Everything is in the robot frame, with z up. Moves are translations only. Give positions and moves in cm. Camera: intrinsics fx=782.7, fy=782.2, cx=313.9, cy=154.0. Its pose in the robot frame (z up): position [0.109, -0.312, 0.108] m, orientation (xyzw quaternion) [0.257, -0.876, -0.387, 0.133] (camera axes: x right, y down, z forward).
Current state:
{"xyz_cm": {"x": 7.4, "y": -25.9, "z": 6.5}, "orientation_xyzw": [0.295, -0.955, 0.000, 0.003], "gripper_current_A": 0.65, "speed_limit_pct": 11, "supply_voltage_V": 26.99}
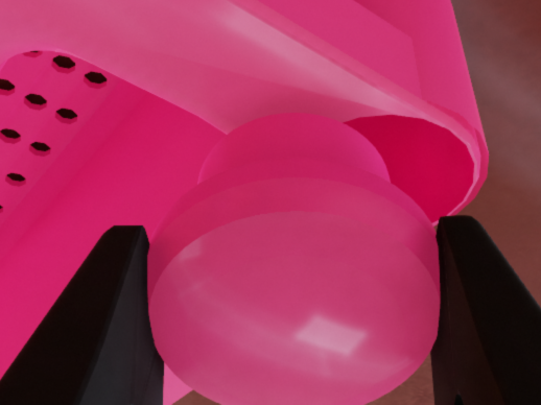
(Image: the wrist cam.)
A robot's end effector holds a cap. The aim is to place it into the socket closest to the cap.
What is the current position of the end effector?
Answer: {"x": 7.4, "y": -25.9, "z": 6.5}
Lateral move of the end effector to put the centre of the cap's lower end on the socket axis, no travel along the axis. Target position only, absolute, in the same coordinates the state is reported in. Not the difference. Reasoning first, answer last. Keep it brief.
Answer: Now at {"x": 7.4, "y": -25.9, "z": 6.5}
Move by {"x": -1.3, "y": -0.1, "z": 0.0}
x: 7.4 - 1.3 = 6.1
y: -25.9 - 0.1 = -26.0
z: 6.5 + 0.0 = 6.5
Final answer: {"x": 6.1, "y": -26.0, "z": 6.5}
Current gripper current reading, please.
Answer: 0.65 A
